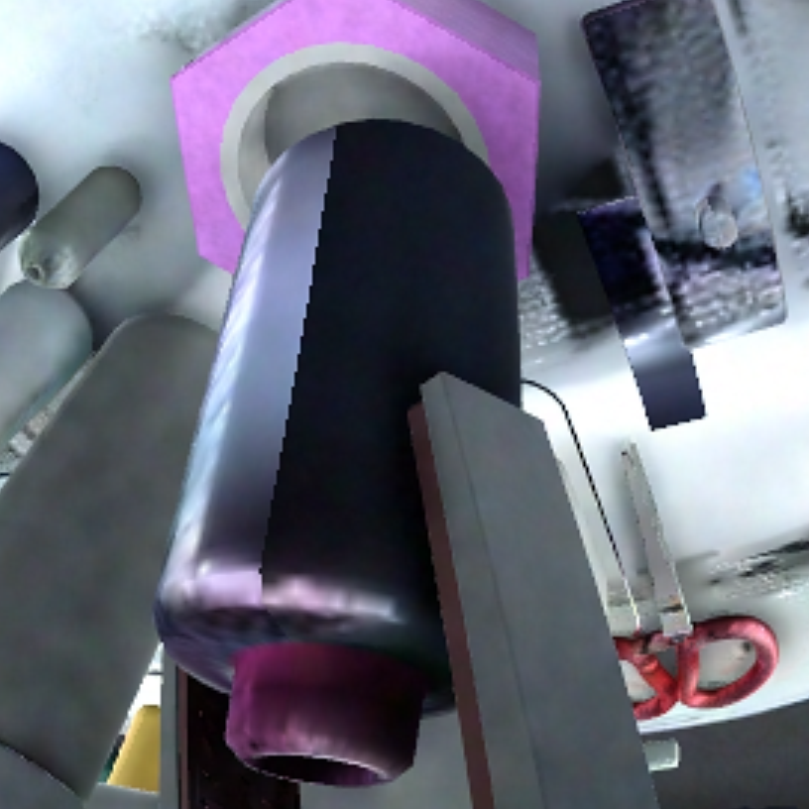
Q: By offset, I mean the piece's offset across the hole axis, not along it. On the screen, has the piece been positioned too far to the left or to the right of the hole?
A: It has been positioned too far to the right.
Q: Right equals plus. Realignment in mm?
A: -10.1 mm
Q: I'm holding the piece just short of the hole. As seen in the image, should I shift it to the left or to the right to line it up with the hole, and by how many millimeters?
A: To the left, 10.1 mm
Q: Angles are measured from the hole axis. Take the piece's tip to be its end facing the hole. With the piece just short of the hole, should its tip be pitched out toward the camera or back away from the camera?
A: Back away from the camera
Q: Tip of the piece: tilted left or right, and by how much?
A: Left by 8.7°
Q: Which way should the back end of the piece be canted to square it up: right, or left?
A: It should be canted left.
